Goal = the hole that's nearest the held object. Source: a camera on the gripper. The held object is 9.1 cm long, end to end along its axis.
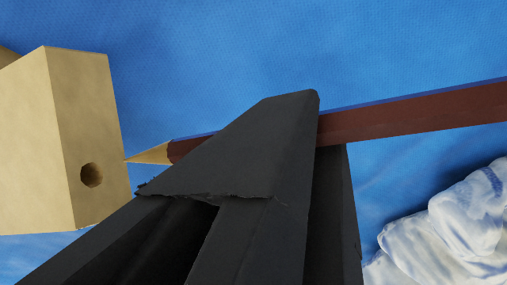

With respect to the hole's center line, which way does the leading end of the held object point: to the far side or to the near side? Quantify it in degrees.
Near side, 1°
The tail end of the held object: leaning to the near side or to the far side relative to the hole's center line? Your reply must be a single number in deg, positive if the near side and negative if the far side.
-1
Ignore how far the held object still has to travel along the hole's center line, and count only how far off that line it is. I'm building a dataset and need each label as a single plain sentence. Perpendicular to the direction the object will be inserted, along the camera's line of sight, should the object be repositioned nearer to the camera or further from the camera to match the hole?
It should be repositioned further from the camera.
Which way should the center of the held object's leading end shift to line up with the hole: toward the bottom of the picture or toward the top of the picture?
Down
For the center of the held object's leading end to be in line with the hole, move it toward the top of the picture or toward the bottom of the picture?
Down
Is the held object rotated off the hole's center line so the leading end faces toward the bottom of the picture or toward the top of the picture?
Up
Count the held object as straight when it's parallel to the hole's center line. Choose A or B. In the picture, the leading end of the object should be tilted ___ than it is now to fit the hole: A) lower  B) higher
A
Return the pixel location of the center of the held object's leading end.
(123, 160)
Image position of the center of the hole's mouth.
(91, 175)
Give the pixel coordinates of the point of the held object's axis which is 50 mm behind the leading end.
(281, 134)
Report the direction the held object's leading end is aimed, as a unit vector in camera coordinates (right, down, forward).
[-0.84, 0.13, 0.52]
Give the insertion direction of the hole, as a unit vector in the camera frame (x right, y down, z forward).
[-0.83, 0.16, 0.54]
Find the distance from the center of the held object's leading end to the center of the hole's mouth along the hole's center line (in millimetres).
17.9 mm
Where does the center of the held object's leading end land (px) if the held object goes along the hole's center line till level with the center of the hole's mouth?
(86, 168)
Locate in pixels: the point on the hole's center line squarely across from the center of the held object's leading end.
(129, 167)
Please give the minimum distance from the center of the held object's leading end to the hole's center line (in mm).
2.6 mm
